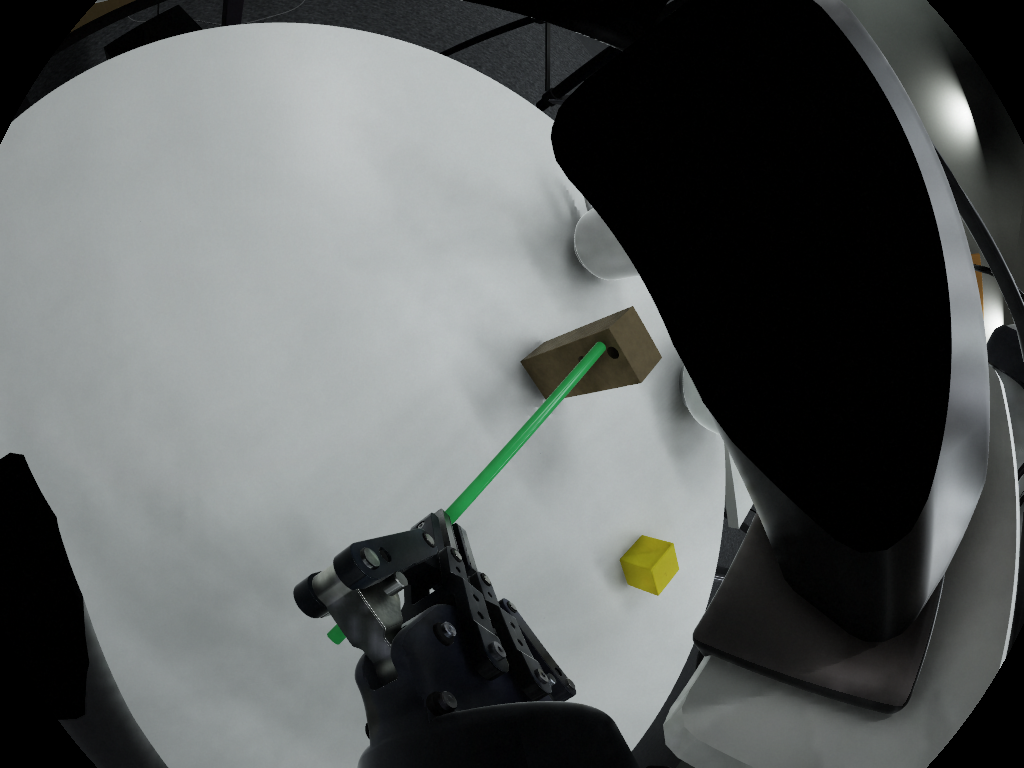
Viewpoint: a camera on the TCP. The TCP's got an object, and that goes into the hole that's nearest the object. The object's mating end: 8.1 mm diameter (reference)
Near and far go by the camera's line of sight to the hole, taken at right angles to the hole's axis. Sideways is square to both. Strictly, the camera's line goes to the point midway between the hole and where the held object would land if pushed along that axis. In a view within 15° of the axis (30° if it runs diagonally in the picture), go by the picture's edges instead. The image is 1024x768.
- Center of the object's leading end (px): [601, 346]
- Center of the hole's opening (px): [613, 352]
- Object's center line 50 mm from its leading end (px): [560, 393]
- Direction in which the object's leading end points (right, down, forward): [0.63, -0.64, 0.44]
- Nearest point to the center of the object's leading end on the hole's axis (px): [610, 355]
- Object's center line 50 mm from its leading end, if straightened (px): [557, 387]
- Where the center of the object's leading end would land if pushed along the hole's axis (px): [603, 343]

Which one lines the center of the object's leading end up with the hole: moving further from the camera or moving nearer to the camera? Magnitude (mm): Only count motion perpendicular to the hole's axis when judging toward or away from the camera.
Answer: Nearer, 0.4 mm

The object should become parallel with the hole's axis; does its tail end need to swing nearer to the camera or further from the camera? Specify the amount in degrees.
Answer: Nearer, 3°

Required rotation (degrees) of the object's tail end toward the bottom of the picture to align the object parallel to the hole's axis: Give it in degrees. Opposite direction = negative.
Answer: -4

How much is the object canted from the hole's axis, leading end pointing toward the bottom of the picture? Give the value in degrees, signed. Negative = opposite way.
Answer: -4
